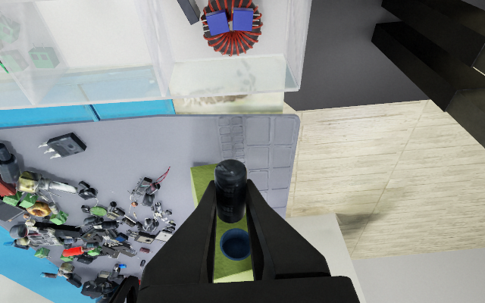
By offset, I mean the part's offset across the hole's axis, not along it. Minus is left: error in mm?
-6.8 mm
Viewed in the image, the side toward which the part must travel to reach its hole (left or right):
Right
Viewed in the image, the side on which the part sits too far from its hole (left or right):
Left
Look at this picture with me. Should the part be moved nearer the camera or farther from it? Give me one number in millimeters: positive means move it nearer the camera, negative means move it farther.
+13.2 mm
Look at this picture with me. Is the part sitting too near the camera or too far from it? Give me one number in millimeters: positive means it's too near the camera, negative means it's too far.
-13.2 mm
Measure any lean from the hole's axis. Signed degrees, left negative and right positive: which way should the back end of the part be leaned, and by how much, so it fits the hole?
+5°
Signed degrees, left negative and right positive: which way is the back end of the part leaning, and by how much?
-5°
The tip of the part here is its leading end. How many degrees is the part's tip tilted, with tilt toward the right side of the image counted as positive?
5°
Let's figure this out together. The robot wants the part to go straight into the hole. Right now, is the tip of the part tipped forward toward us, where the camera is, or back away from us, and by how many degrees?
Forward toward us, 4 degrees.
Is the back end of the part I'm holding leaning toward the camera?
No.
